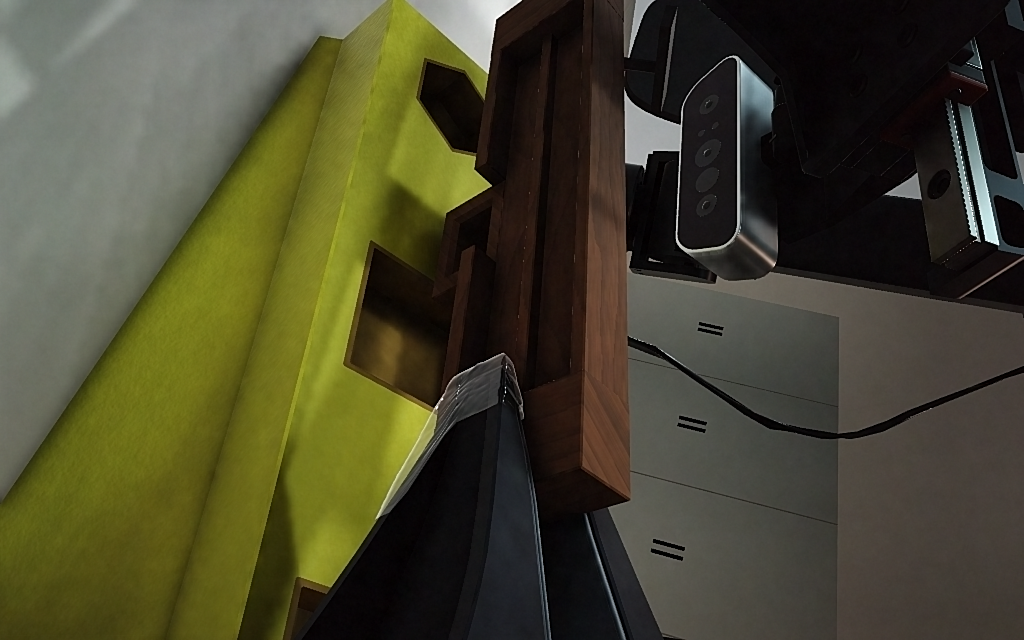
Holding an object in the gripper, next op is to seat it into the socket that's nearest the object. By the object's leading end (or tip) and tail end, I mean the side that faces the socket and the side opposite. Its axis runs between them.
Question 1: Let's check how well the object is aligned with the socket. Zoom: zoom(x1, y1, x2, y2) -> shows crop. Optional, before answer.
zoom(230, 120, 750, 640)
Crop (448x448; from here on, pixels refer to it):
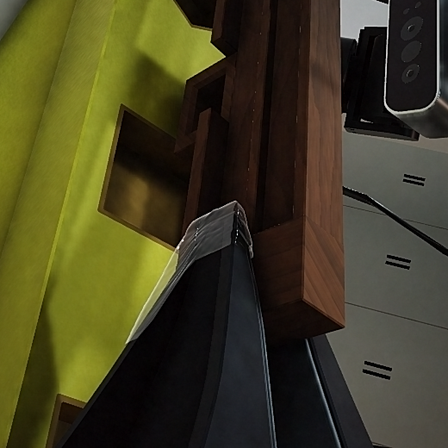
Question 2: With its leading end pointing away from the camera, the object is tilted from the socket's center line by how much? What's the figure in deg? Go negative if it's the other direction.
-3
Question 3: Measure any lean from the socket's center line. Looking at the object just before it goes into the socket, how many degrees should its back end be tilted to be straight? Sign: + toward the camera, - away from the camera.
+3°
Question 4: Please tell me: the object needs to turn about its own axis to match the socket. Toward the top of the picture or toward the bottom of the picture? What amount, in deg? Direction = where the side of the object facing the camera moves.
3° down
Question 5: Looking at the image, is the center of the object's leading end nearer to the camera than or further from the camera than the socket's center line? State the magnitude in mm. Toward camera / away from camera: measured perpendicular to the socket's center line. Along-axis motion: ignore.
24.4 mm further
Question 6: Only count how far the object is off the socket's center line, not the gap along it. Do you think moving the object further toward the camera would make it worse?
No
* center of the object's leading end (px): (217, 145)
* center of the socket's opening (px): (165, 187)
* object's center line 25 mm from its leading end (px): (285, 111)
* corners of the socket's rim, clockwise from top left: (124, 109), (217, 170), (206, 264), (103, 209)
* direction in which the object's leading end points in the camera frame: [-0.76, 0.36, 0.55]
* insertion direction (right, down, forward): [-0.73, 0.35, 0.59]
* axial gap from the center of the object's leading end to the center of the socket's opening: 3.4 mm
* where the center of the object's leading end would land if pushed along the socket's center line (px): (209, 150)
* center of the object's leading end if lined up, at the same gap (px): (174, 183)
